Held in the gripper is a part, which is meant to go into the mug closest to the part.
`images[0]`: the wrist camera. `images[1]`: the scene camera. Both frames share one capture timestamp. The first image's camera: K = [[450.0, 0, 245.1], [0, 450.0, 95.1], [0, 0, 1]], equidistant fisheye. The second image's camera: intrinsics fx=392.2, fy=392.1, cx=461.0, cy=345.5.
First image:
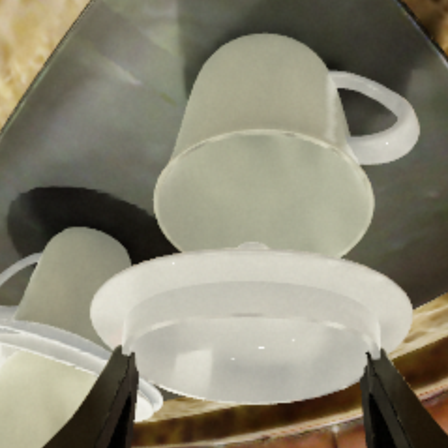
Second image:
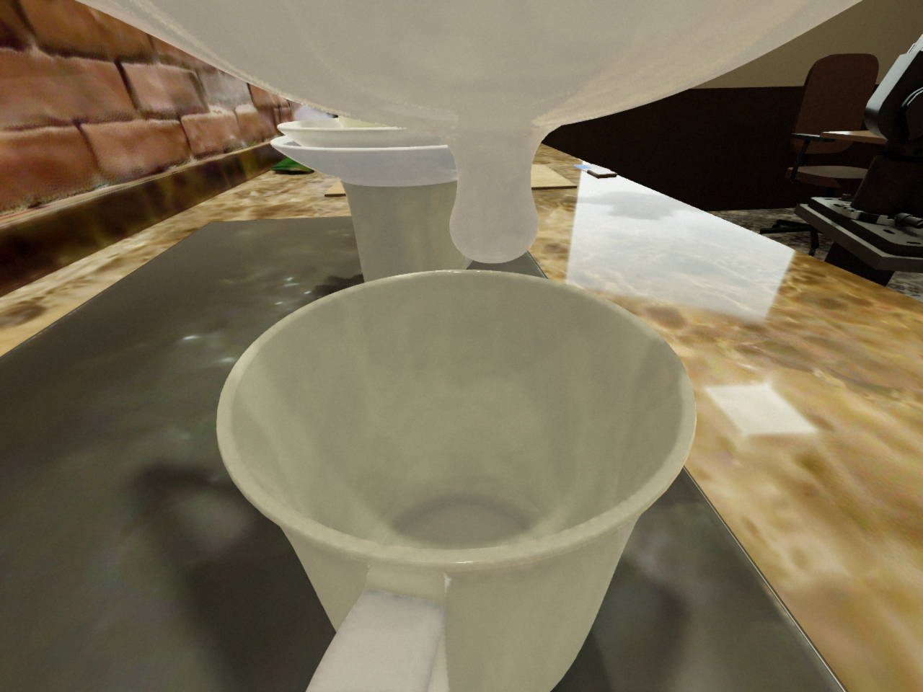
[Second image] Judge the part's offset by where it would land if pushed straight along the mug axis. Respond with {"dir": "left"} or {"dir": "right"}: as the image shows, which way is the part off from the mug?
{"dir": "right"}

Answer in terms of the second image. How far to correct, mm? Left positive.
7 mm

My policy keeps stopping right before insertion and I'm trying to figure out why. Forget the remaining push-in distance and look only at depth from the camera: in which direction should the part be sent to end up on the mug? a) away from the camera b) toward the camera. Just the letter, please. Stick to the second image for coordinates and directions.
a

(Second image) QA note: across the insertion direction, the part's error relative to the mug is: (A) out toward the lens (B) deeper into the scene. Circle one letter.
A

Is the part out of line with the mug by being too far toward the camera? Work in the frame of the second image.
Yes
